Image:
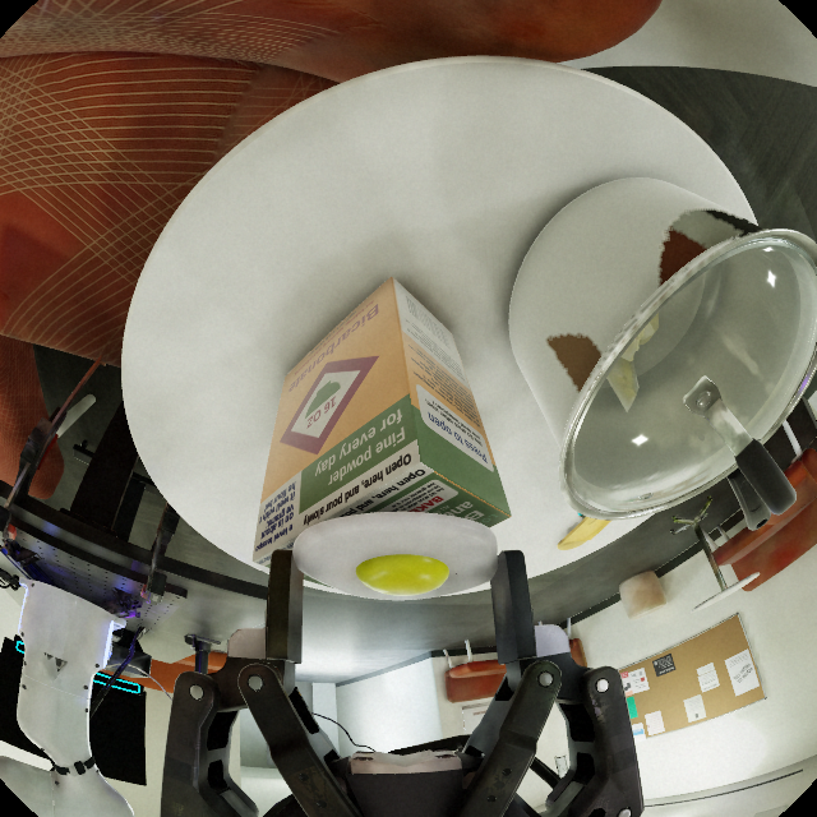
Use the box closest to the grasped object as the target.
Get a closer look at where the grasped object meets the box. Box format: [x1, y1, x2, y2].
[60, 180, 570, 690]
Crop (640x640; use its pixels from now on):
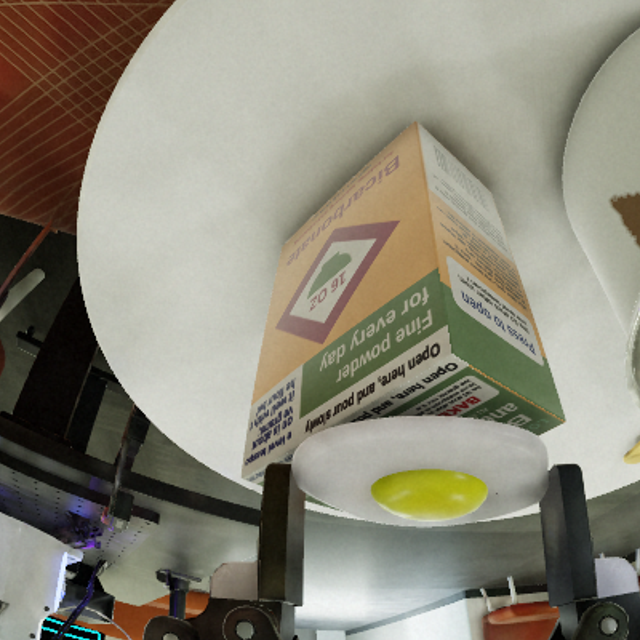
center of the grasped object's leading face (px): [428, 476]
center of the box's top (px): [390, 460]
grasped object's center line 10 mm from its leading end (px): [428, 509]
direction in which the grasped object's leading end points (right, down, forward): [-0.03, -0.68, 0.73]
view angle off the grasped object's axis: 66 deg
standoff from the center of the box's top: 0.008 m
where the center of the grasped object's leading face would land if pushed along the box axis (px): [425, 450]

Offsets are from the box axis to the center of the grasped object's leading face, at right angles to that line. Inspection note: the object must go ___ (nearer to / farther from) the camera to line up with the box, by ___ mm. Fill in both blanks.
Farther from, 5 mm

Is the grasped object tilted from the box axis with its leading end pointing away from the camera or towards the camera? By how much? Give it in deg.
0 deg

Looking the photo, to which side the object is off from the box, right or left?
Right

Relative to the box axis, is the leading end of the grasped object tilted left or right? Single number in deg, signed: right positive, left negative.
4

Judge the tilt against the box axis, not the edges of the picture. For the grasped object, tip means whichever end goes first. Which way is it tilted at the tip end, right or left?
right
